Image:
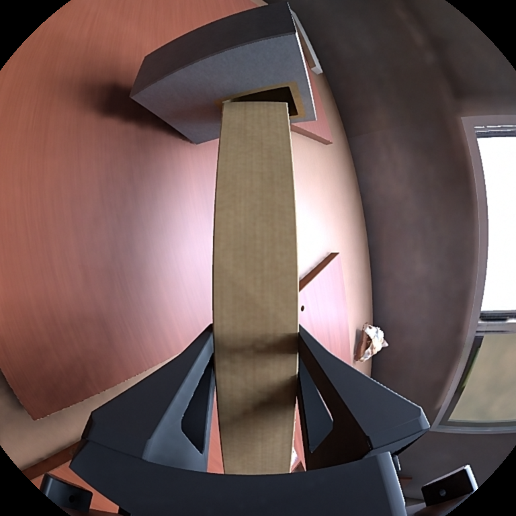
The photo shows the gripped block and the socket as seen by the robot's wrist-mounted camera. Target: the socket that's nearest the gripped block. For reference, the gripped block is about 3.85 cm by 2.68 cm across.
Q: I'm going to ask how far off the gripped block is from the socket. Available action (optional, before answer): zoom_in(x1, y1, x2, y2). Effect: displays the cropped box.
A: zoom_in(100, 50, 410, 360)
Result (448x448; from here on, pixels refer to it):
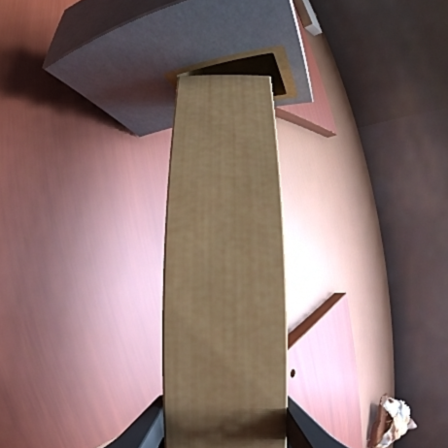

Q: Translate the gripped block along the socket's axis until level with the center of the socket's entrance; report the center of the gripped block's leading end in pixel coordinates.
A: (224, 89)

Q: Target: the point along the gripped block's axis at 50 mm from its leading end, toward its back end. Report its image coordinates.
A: (224, 189)

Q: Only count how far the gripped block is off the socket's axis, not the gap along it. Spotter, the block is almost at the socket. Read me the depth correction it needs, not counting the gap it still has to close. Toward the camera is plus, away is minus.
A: +4 mm

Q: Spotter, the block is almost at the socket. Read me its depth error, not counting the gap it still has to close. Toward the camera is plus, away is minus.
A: -4 mm

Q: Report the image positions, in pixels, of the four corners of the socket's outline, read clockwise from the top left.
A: (175, 75), (273, 52), (286, 94), (203, 109)

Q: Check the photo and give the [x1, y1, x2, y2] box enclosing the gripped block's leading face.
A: [177, 75, 270, 114]

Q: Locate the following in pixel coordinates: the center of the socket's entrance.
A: (234, 83)

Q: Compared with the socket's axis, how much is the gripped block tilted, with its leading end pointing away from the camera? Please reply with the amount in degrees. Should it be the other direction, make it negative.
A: 6

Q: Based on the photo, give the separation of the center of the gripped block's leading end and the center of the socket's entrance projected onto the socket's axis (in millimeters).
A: 4 mm

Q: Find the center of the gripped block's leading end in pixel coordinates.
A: (224, 94)

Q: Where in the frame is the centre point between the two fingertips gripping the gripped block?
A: (223, 408)

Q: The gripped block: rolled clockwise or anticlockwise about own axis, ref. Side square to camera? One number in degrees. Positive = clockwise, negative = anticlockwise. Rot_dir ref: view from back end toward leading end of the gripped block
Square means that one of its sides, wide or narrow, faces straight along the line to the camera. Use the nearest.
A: 0

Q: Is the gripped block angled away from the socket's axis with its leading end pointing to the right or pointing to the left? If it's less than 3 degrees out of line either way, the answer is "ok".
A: ok

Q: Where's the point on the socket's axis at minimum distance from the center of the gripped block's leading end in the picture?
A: (234, 89)

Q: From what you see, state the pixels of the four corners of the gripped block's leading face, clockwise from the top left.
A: (177, 75), (270, 75), (264, 113), (184, 114)

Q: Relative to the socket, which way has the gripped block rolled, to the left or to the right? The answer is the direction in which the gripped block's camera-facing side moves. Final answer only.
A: Right

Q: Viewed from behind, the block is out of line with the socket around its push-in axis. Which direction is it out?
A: Clockwise

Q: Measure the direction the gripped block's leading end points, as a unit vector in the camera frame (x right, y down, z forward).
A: [-0.01, -0.99, 0.12]
